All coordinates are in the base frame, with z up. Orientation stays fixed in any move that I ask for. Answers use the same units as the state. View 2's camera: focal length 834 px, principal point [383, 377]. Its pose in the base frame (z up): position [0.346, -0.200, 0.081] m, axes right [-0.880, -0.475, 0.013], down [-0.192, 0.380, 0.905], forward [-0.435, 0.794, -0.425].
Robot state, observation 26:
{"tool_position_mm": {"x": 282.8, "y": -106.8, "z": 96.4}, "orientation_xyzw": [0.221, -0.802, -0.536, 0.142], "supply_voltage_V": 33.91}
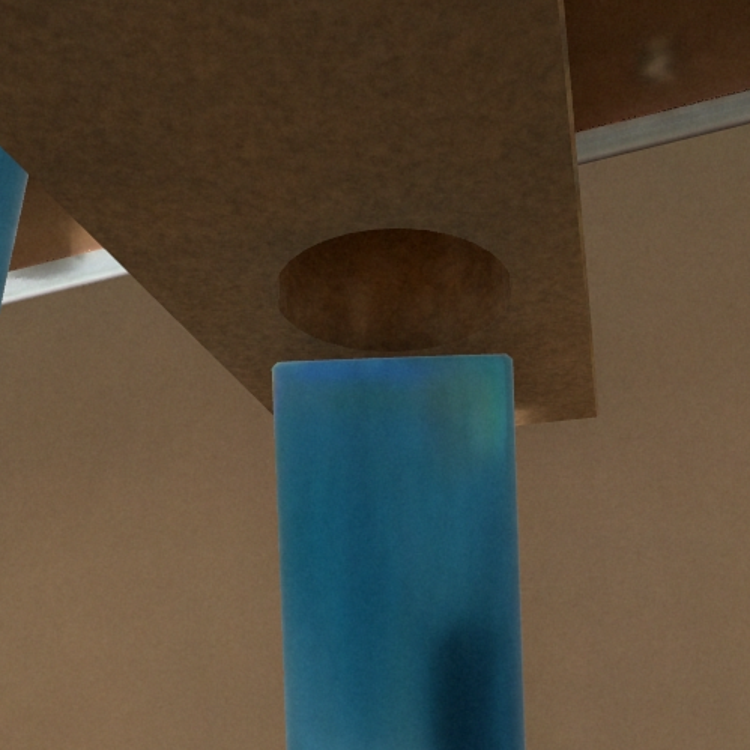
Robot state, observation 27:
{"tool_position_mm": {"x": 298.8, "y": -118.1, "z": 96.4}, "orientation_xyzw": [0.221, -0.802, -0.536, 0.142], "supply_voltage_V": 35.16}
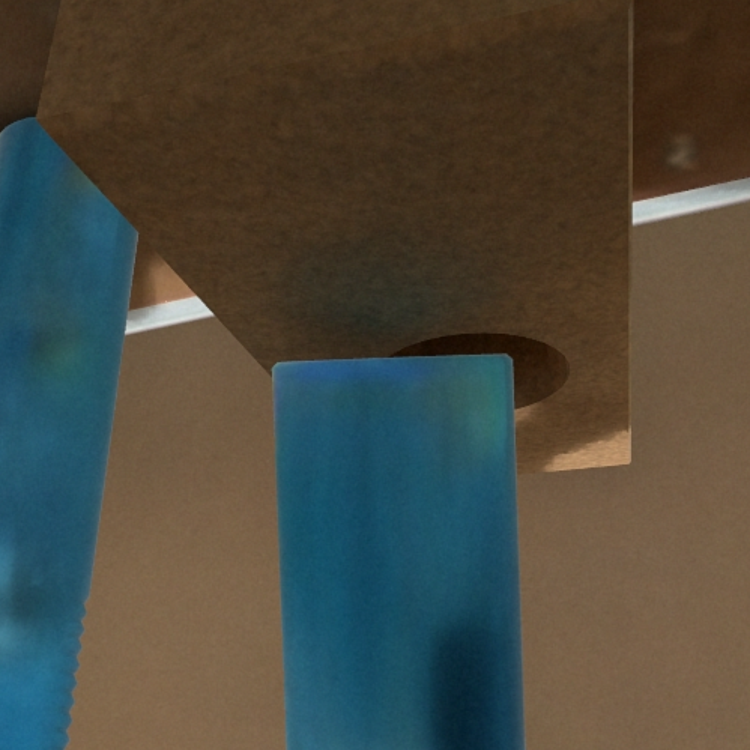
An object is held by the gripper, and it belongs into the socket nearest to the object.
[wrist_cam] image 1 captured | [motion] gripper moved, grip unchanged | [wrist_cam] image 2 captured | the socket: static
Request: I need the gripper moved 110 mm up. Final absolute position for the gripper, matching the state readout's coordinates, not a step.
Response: {"x": 298.8, "y": -118.1, "z": 206.4}
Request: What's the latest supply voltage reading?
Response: 35.16 V
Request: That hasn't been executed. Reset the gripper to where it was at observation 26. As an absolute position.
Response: {"x": 282.8, "y": -106.8, "z": 96.4}
